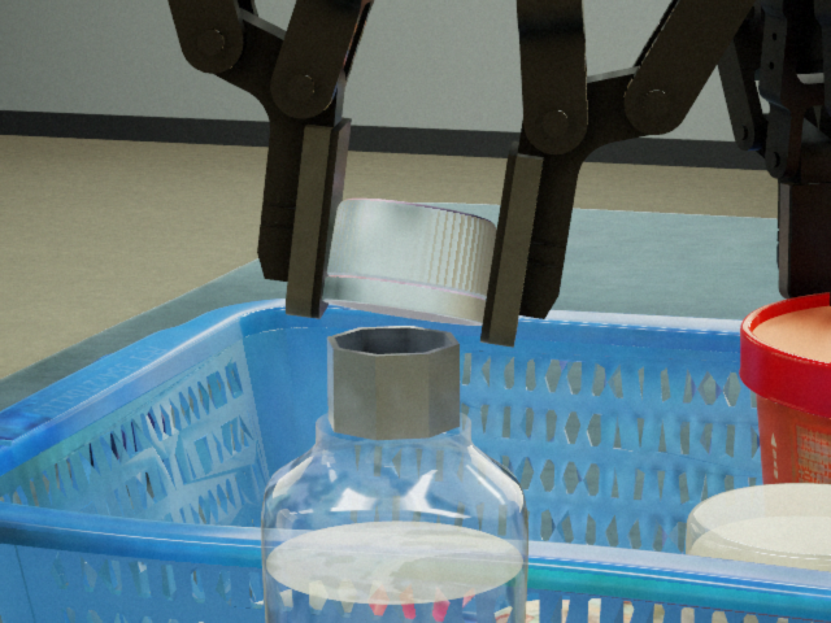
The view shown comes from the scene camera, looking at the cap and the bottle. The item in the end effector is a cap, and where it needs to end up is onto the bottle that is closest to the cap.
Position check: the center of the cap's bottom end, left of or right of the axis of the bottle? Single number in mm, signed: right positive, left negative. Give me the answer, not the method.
2.1
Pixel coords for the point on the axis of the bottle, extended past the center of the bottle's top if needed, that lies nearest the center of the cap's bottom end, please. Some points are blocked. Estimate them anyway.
[392, 306]
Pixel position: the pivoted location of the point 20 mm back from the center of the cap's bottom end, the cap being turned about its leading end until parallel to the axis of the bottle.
[402, 212]
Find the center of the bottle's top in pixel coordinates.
[392, 340]
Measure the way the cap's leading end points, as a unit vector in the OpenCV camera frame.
[-0.15, 0.99, -0.06]
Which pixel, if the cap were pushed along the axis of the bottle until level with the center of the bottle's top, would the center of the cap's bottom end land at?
[403, 347]
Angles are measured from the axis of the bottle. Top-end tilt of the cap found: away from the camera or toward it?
The top end is tilted 16° away from the camera.
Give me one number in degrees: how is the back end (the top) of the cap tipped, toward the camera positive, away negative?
-16°
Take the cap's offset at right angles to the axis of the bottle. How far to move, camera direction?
5.8 mm away from the camera.
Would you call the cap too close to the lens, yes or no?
Yes
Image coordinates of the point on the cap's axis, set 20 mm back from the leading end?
[418, 212]
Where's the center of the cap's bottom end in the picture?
[403, 313]
